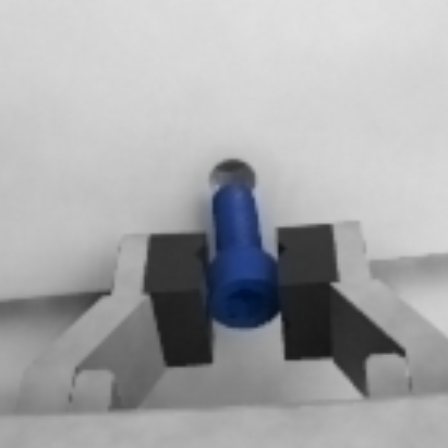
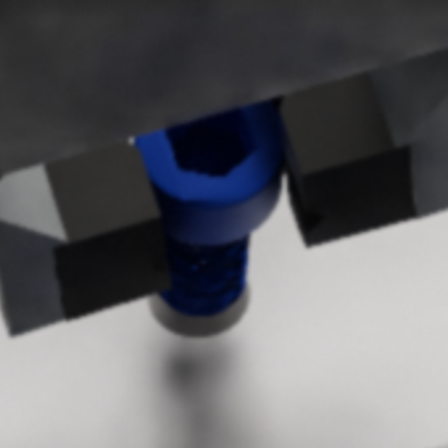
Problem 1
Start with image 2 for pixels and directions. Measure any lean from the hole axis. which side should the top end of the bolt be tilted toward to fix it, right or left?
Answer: left

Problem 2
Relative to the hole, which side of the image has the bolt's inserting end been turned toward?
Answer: Left

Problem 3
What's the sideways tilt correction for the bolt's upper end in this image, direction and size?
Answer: Left, 3°

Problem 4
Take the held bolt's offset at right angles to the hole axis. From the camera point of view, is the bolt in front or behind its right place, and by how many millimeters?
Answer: In front, 1.6 mm

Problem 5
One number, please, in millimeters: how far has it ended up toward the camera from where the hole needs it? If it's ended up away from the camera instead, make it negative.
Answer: +1.6 mm

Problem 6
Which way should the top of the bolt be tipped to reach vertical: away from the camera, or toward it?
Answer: away

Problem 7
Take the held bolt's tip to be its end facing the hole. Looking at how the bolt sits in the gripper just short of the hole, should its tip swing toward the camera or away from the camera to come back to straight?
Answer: Its tip should swing 12° toward the camera.
